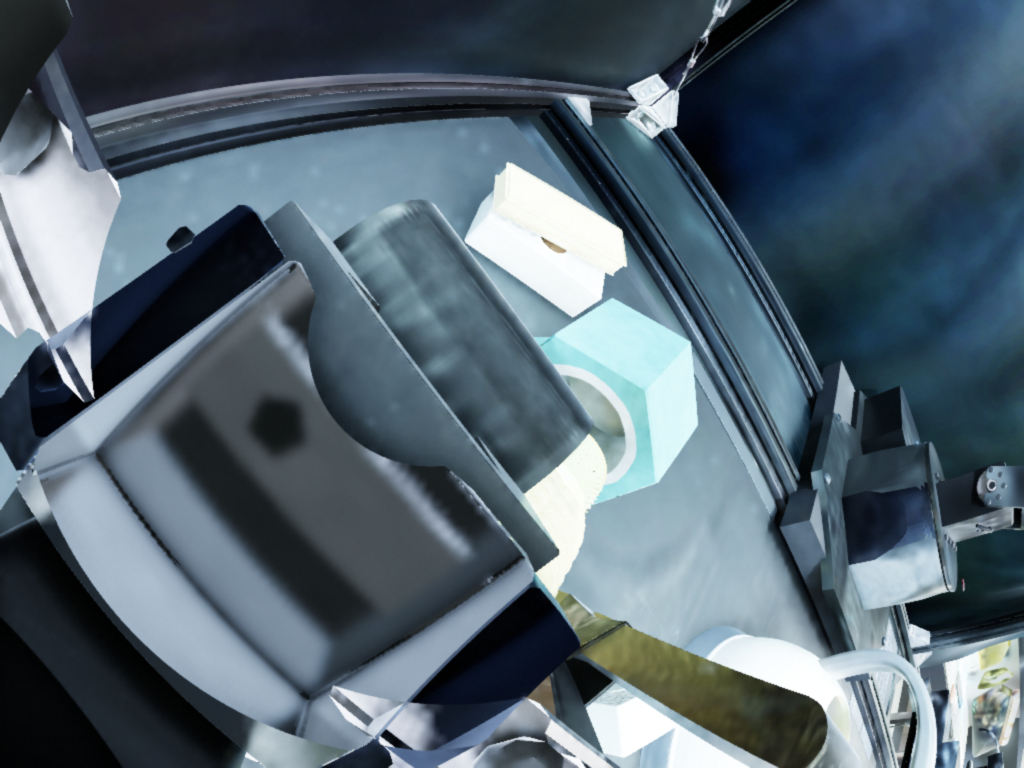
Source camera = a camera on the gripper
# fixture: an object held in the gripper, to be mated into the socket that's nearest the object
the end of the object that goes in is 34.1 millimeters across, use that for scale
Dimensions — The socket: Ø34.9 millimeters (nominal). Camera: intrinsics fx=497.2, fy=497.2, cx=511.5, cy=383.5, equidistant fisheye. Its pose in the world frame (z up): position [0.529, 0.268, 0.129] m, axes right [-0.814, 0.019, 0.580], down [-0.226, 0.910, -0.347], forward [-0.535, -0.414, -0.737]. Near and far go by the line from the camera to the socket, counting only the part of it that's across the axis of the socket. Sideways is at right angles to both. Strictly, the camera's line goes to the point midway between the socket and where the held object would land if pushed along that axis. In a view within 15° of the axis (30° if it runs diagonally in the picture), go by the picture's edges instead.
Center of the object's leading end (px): (562, 458)
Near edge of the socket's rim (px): (606, 396)
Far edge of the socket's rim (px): (546, 454)
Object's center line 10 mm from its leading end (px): (542, 481)
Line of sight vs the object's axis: 45 degrees
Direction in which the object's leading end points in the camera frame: [0.54, -0.42, 0.73]
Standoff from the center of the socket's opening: 21.7 mm
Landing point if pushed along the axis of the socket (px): (604, 418)
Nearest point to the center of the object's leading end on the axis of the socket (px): (531, 467)

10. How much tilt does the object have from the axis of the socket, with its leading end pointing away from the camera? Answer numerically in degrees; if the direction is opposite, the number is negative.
+4

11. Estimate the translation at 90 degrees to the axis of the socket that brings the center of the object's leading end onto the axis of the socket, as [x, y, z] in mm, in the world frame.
[0.5, -0.6, -12.2]

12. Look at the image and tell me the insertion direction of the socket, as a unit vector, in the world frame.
[-0.76, -0.65, 0.00]

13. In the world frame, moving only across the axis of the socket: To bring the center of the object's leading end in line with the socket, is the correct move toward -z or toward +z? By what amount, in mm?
-z, 12.2 mm

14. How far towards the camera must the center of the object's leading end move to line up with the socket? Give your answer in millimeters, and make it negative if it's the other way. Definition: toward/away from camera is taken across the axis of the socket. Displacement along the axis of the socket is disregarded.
-11.5

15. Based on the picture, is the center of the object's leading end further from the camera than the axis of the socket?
No
